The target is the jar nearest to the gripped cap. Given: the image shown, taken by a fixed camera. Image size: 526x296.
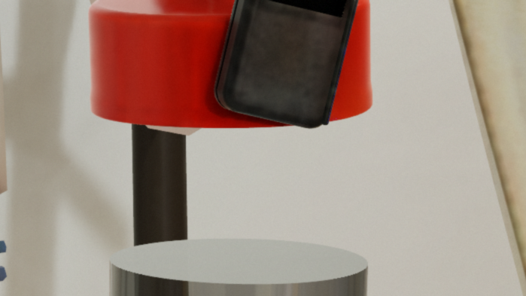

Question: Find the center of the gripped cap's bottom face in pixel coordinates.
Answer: (232, 109)

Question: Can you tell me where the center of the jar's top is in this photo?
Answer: (239, 259)

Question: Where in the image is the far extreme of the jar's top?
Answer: (239, 238)

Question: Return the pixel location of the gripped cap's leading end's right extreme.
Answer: (374, 104)

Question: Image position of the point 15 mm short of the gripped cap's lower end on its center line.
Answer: (229, 34)

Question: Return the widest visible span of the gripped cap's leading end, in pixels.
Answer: 282

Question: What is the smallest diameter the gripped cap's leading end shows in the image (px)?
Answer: 43

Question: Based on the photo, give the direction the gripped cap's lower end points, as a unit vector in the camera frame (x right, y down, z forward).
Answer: [0.03, 0.98, 0.19]

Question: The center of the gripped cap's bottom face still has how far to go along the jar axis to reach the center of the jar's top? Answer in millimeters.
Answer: 27.8 mm

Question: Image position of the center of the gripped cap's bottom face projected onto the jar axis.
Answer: (241, 117)

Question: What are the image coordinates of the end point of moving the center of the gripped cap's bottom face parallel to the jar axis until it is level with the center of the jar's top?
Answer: (230, 248)

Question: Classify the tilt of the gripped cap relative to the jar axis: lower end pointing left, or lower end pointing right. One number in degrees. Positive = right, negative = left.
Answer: 3

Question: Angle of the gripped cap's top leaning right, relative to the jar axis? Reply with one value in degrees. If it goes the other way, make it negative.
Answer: -3

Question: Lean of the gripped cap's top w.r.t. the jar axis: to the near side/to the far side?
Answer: Near side

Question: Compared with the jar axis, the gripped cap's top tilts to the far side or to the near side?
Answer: Near side

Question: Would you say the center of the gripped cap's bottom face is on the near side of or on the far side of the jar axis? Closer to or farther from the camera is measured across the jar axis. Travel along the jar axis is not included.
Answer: Far side

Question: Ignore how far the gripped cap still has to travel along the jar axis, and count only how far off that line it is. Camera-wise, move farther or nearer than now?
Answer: Nearer

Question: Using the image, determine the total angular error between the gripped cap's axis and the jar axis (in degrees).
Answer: 4
